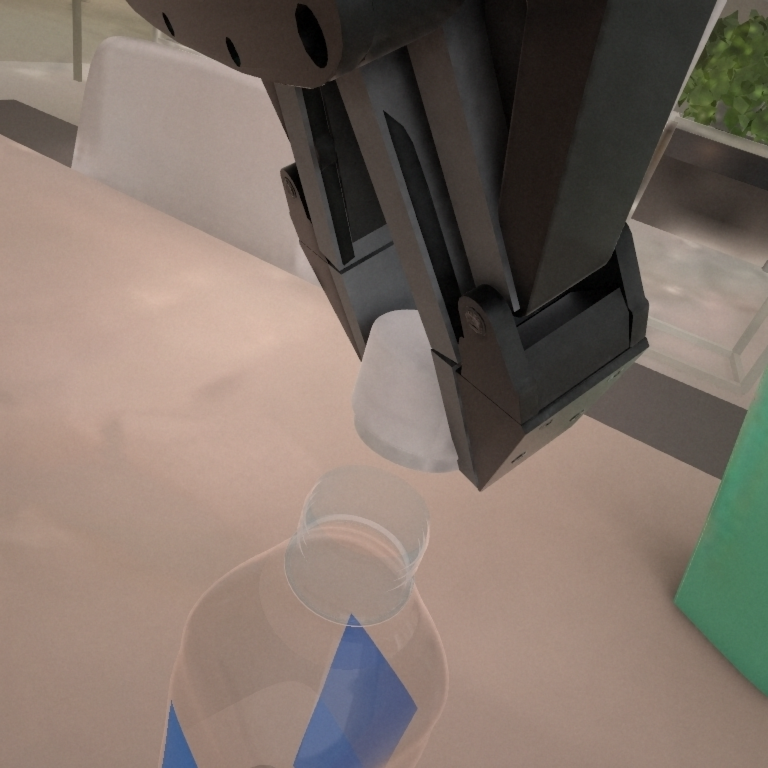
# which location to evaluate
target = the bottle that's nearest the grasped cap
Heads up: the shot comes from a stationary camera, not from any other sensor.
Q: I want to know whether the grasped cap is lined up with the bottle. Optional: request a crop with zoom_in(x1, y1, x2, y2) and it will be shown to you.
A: zoom_in(220, 330, 570, 680)
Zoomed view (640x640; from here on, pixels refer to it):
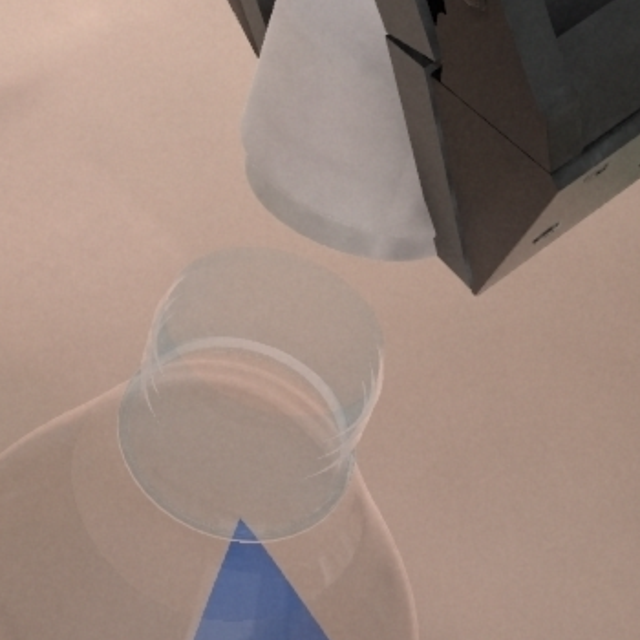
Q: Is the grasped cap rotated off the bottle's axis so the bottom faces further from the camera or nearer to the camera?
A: nearer
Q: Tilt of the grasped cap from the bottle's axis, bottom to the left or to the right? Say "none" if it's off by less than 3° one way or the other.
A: none
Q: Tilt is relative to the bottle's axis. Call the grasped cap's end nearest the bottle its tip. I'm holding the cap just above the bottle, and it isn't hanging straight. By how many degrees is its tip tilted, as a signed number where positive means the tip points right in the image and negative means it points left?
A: 1.9°
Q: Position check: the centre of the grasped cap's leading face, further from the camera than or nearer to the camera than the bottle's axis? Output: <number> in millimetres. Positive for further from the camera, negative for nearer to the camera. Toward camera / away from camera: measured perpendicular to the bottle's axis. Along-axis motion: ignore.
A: 22.2
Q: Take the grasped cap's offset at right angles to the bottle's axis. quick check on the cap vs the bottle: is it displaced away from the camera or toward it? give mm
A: away from the camera, 22.2 mm
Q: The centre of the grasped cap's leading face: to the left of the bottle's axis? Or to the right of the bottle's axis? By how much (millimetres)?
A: 3.2 mm right
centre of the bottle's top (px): [272, 337]
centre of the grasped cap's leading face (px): [355, 189]
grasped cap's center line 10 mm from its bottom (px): [378, 122]
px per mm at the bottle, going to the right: 8.9
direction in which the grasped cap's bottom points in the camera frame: [-0.25, 0.85, 0.46]
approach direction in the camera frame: [-0.26, 0.81, 0.53]
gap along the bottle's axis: 7.3 mm
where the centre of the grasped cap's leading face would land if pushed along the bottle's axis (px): [339, 232]
